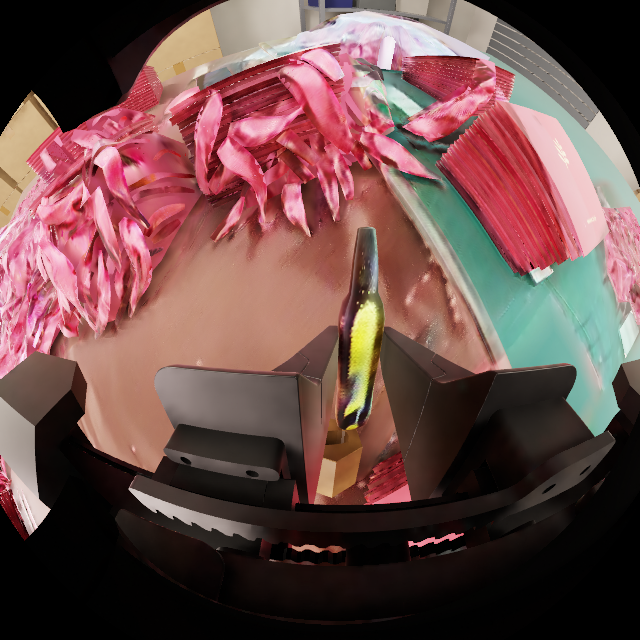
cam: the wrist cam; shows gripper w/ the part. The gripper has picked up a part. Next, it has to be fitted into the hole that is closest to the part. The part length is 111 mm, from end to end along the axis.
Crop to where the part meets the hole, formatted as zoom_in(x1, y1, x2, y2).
zoom_in(230, 310, 430, 510)
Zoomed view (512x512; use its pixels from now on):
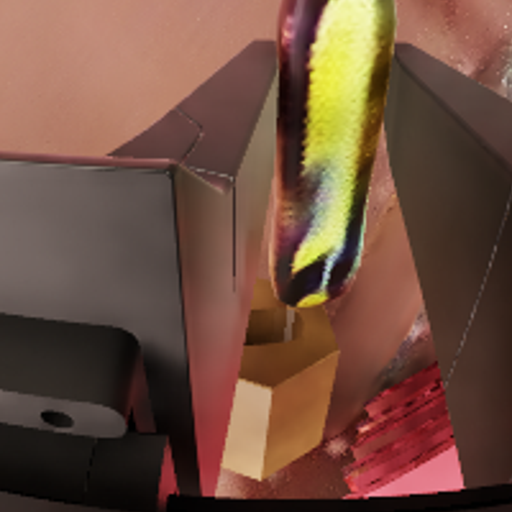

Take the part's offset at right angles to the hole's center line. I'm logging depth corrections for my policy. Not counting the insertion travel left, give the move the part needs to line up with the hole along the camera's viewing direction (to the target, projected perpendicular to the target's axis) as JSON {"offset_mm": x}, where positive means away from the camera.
{"offset_mm": -7.4}

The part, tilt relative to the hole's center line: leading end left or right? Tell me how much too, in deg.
Right, 1°

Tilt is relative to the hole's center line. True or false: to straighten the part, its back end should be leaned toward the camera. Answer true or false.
false

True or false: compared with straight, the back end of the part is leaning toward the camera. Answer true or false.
true

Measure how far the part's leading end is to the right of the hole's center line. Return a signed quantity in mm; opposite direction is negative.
10.9

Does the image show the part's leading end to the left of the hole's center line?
No
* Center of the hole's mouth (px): [258, 326]
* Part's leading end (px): [309, 298]
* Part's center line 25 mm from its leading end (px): [318, 231]
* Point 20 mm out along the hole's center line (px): [263, 259]
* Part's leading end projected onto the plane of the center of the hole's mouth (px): [308, 309]
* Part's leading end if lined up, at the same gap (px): [259, 315]
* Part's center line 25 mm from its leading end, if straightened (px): [321, 211]
